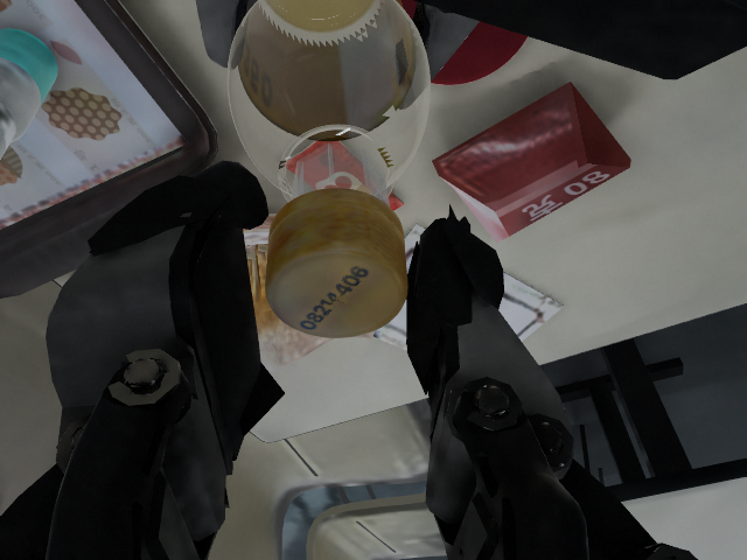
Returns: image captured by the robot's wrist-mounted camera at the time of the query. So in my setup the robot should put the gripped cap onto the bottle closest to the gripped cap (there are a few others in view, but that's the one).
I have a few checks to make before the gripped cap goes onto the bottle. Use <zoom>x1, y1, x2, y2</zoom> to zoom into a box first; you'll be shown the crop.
<zoom>150, 90, 450, 390</zoom>
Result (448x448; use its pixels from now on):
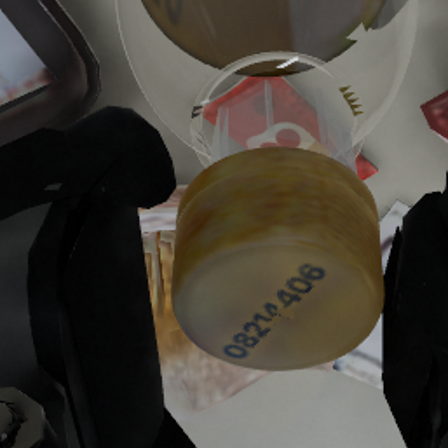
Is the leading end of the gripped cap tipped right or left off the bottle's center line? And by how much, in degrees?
2° right
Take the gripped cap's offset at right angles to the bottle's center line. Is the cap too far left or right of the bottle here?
left
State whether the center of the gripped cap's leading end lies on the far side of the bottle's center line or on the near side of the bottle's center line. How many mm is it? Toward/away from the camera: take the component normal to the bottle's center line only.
5 mm to the near side
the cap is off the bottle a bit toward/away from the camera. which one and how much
toward, 5 mm
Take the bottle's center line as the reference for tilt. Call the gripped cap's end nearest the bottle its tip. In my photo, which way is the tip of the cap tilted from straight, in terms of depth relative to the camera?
Toward the camera
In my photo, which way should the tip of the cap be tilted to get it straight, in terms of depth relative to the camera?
Away from the camera
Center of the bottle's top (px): (284,188)
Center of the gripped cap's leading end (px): (278,222)
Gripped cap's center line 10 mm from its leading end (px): (278,273)
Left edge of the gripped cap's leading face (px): (177,226)
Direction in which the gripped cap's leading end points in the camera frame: [-0.04, -0.74, 0.67]
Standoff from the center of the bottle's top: 14 mm
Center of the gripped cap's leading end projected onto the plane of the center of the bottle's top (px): (274,163)
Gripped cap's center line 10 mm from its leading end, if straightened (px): (281,271)
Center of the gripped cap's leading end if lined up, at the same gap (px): (288,247)
